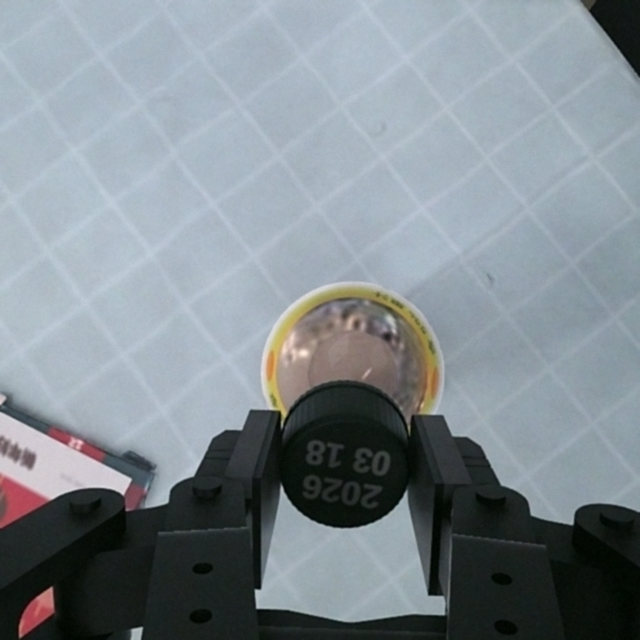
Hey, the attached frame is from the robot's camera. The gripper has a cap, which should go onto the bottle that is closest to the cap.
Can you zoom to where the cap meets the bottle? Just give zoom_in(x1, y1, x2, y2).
zoom_in(190, 280, 550, 640)
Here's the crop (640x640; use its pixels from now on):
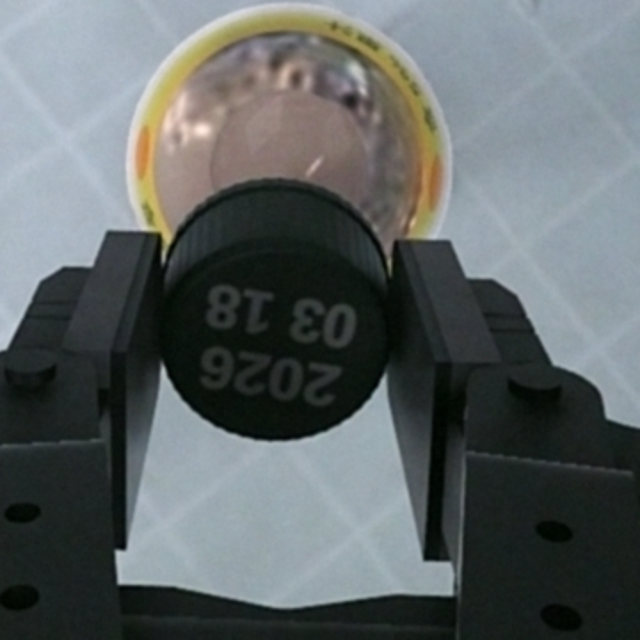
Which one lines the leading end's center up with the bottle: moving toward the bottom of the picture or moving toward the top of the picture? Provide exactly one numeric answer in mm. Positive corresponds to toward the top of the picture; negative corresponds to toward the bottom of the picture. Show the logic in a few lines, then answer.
Leading end at (275,280), bottle at (288,168)
Gap along the axis ≈ 27.8 mm
Pushed straight on, it lands at (276,263)
Its miss has a component of 95.2 px toward the bottom of the picture
Scale that way ≈ 6.39 px/mm
Offset = 95.2 / 6.39 = 14.9 mm
Answer: +14.9
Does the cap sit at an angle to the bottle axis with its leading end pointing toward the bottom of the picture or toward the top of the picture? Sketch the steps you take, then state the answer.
Leading end at (275,280)
10 mm back along its center line: (275,318)
If it were straight, that would be at (275,288)
The difference has a component of 31.5 px toward the bottom of the picture
At about 7.98 px/mm, that's 31.5 / 7.98 = 3.9 mm
Its tail end leans asin(3.9 / 10) = 23° that way, so its leading end points toward the top of the picture
Answer: up
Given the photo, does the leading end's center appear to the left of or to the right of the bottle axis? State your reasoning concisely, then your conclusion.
Leading end at (275,280), bottle at (288,168)
Gap along the axis ≈ 27.8 mm
Pushed straight on, it lands at (276,263)
Its miss has a component of 13.1 px to the left
Scale that way ≈ 6.35 px/mm
Offset = 13.1 / 6.35 = 2.1 mm
Answer: left
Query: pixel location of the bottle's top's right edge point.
(368,168)
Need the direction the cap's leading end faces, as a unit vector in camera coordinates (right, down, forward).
[0.04, -0.32, 0.95]
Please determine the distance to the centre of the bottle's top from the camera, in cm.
19.5 cm
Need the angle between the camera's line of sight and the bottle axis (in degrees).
0
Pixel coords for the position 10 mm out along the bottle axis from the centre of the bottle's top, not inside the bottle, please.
(289,168)
